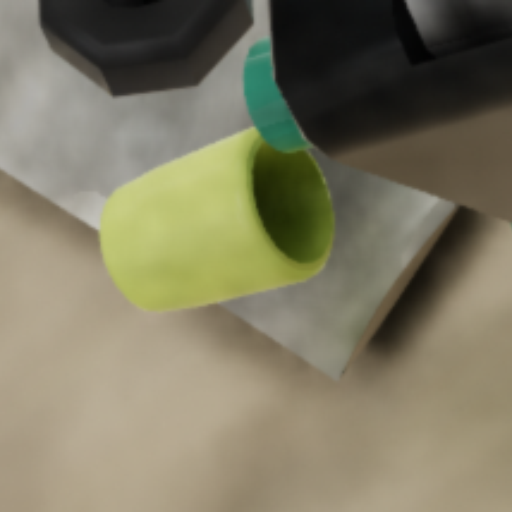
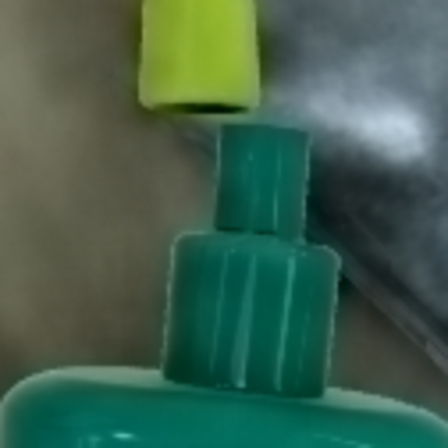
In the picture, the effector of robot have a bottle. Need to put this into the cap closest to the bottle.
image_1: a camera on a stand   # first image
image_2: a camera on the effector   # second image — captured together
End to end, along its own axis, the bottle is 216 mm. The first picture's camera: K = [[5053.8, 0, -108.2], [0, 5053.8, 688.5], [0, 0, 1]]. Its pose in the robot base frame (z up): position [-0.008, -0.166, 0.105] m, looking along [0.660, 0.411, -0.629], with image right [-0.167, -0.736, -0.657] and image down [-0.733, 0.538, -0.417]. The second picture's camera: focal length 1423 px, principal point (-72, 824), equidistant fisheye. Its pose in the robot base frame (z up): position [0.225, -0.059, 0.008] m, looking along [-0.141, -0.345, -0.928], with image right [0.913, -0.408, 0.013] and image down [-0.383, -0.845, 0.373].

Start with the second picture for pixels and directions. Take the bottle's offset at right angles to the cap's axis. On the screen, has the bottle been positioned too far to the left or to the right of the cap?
It has been positioned too far to the right.
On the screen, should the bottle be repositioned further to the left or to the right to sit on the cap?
It should be repositioned further to the left.
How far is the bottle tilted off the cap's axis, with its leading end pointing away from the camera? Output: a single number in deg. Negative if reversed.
0
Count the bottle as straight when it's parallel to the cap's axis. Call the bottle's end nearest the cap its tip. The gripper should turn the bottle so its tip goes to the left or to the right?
So the tip goes to the left.
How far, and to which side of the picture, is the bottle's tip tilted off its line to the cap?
4° to the right
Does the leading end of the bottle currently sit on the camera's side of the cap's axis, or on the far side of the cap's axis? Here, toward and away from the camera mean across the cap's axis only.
camera's side
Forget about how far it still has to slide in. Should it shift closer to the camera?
No
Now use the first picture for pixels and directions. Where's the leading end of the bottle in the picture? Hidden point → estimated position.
(278, 94)
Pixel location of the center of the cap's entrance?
(291, 200)
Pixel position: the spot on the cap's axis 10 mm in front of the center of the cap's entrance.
(402, 164)
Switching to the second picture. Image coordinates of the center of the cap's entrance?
(199, 108)
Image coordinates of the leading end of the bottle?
(265, 129)
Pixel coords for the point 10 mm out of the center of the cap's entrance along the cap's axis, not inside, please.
(199, 206)
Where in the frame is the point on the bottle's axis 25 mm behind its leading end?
(244, 383)
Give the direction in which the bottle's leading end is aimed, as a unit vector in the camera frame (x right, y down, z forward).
[0.05, -0.91, -0.40]
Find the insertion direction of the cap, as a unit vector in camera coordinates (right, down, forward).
[-0.01, -0.92, -0.39]
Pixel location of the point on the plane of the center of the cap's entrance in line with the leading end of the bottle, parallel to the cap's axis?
(265, 105)
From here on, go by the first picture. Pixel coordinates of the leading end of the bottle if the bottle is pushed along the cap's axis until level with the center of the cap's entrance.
(253, 103)
